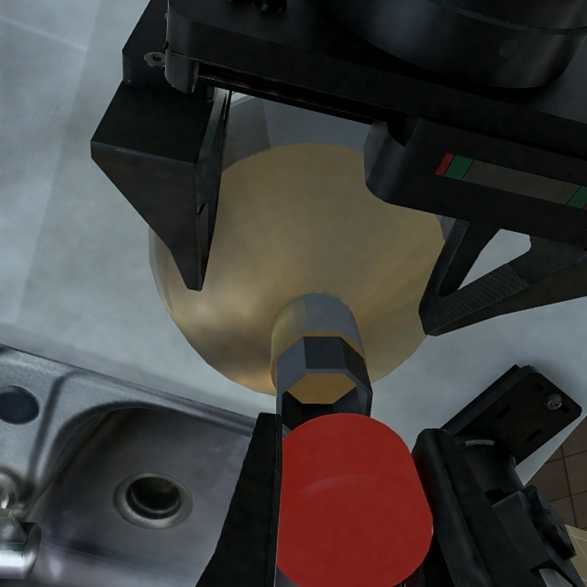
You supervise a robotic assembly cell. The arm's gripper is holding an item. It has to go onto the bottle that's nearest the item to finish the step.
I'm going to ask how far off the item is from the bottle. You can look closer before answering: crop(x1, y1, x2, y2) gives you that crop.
crop(180, 270, 450, 540)
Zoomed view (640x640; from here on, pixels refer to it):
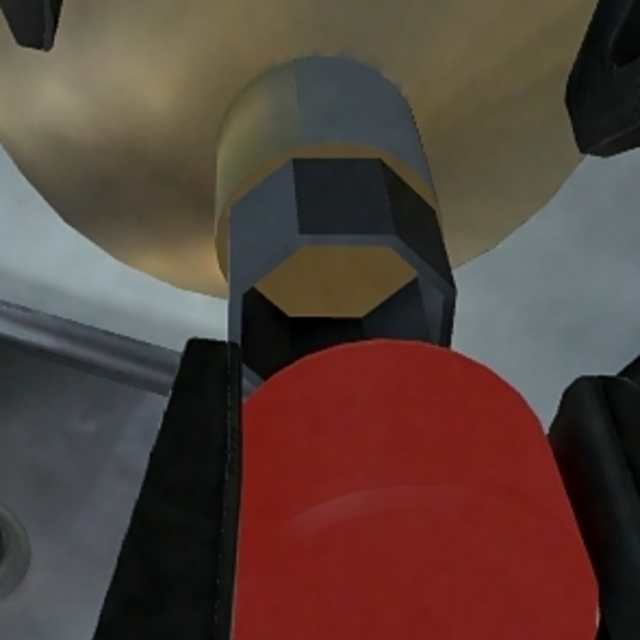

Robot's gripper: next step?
Tilt the item's tail end 4 deg farther from the camera, pivoting on its leading end. Move the item 2 mm left. Then push it straight on.

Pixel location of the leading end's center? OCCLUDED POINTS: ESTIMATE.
(379, 472)

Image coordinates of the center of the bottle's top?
(341, 329)

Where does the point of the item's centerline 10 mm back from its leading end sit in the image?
(391, 551)

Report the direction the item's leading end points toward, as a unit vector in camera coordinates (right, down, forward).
[-0.02, -0.37, 0.93]

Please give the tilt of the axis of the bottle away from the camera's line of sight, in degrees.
39

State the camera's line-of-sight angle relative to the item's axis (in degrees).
41

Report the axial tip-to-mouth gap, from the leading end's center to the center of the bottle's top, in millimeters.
21

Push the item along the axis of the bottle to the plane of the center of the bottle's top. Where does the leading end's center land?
(357, 328)

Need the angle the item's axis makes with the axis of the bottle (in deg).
4

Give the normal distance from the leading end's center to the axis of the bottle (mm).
2
